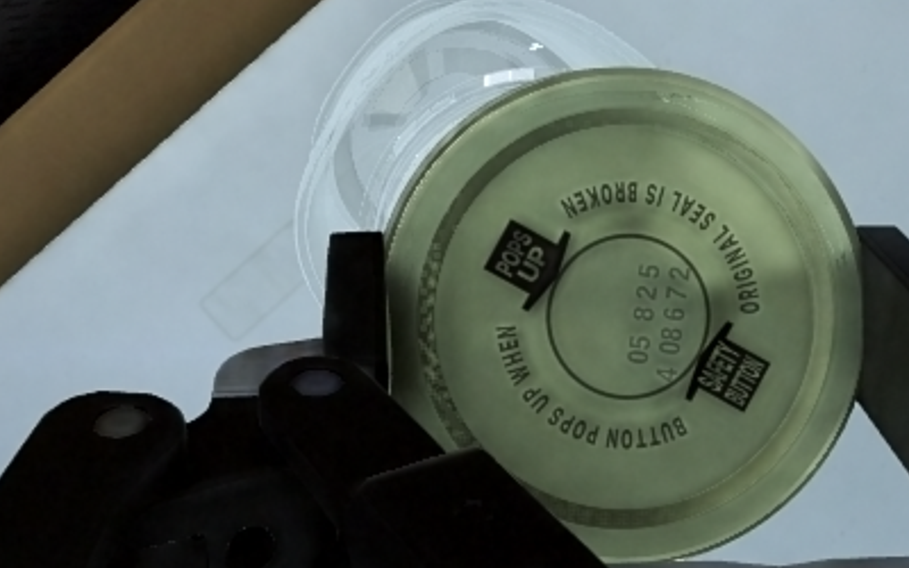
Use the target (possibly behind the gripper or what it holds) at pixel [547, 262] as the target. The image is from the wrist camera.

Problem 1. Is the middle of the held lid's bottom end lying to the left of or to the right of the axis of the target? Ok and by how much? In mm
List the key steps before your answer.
Leading end at (609, 305), target at (547, 262)
Gap along the axis ≈ 34.8 mm
Pushed straight on, it lands at (565, 251)
Its miss has a component of 17.8 px to the right
Scale that way ≈ 5.92 px/mm
Offset = 17.8 / 5.92 = 3.0 mm
=> 3.0 mm right
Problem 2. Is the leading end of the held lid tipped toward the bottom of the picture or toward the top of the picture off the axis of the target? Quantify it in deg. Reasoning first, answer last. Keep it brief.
Leading end at (609, 305)
10 mm back along its center line: (625, 317)
If it were straight, that would be at (625, 324)
The difference has a component of 7.0 px toward the top of the picture
At about 7.49 px/mm, that's 7.0 / 7.49 = 0.9 mm
Its rear end leans asin(0.9 / 10) = 5° that way, so its leading end points toward the bottom of the picture
=> 5° down
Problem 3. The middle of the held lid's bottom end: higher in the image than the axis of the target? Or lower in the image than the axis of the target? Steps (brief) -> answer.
Leading end at (609, 305), target at (547, 262)
Gap along the axis ≈ 34.8 mm
Pushed straight on, it lands at (565, 251)
Its miss has a component of 10.7 px toward the top of the picture
Scale that way ≈ 5.86 px/mm
Offset = 10.7 / 5.86 = 1.8 mm
=> Higher
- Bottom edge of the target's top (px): (545, 433)
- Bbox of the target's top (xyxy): [372, 89, 720, 433]
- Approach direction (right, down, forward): [-0.04, -0.10, 0.99]
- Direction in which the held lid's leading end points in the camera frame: [-0.05, 0.00, 1.00]
